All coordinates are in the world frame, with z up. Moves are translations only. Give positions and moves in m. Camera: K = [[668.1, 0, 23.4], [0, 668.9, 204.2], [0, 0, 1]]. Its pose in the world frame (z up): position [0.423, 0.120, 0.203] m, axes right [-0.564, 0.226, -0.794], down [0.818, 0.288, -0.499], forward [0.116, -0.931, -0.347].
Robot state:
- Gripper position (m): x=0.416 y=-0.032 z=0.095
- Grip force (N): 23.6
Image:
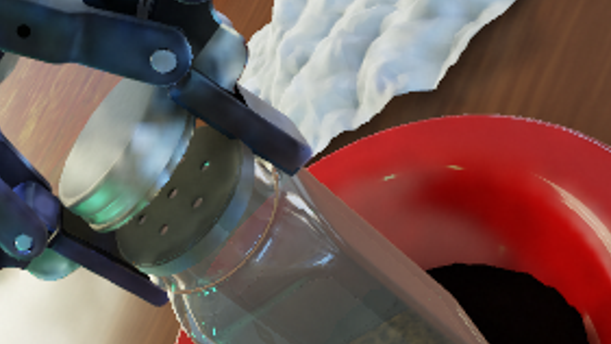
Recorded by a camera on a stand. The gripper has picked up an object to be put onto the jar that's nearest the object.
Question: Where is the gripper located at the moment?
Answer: x=0.416 y=-0.032 z=0.095
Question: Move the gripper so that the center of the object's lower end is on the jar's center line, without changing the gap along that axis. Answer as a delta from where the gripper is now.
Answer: x=0.003 y=0.015 z=0.000
